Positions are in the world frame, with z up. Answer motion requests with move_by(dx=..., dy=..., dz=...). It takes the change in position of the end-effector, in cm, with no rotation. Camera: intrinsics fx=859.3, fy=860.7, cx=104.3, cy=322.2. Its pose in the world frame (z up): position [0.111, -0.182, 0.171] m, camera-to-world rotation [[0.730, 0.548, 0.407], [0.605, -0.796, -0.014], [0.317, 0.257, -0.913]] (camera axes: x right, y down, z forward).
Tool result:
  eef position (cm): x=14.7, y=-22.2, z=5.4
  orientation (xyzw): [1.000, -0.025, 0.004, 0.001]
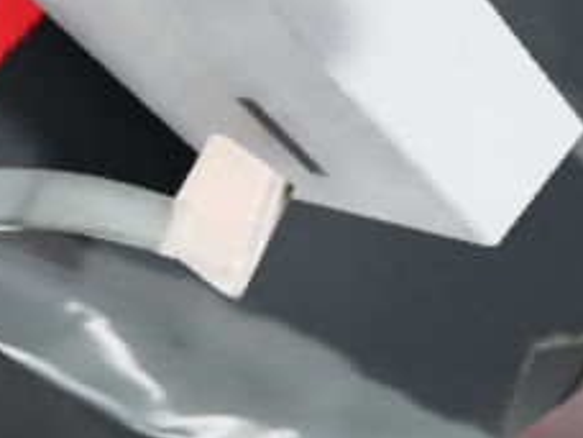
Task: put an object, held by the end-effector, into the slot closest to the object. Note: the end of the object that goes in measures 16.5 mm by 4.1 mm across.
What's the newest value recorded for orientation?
[1.000, -0.025, 0.004, 0.001]
